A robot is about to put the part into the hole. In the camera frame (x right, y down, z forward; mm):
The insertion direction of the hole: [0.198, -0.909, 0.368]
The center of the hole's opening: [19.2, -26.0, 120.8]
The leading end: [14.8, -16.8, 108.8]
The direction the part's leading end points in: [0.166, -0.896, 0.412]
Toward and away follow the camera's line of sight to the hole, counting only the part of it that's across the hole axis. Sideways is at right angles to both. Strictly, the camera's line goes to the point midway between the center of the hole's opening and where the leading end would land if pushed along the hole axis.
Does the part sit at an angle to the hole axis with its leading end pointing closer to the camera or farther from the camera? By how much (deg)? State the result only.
farther, 3°
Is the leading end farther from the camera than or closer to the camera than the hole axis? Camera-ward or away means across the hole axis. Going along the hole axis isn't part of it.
closer
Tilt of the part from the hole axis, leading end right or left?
left
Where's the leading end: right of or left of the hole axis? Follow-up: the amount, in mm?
left, 1 mm
